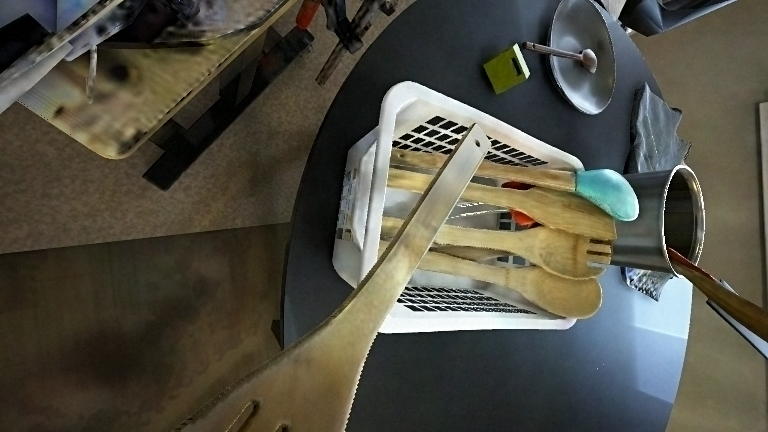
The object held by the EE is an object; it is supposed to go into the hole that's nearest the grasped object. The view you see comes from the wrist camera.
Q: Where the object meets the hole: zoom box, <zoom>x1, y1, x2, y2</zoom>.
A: <zoom>410, 30, 580, 200</zoom>
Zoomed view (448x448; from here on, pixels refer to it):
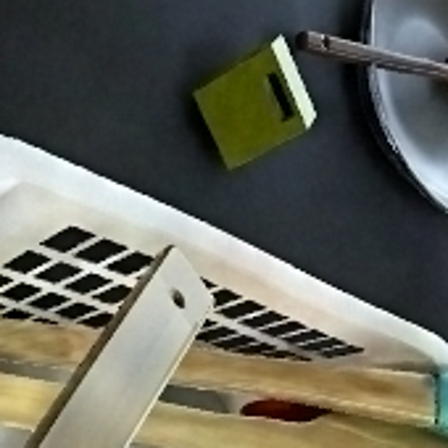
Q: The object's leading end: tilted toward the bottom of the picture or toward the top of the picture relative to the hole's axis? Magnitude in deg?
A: Up, 4°
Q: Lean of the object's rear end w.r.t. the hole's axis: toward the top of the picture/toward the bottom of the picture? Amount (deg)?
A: Down, 4°
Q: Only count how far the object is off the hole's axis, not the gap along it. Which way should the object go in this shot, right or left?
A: It should go left.
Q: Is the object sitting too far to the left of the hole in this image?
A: No
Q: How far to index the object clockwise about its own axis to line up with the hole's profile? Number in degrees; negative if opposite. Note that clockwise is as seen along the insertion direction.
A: 8
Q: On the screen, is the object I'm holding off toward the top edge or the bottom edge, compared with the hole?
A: bottom
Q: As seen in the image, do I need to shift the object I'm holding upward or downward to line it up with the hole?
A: upward
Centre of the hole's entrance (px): x=278, y=97
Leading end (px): x=188, y=276
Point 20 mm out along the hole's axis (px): x=271, y=106
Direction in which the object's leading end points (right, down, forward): [0.50, -0.59, 0.63]
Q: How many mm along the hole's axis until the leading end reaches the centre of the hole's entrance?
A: Unclear when looking along the axis: roughly 195 to 244 mm. A side view would settle it.
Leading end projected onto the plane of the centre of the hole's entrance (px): x=293, y=112
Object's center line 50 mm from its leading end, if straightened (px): x=144, y=345
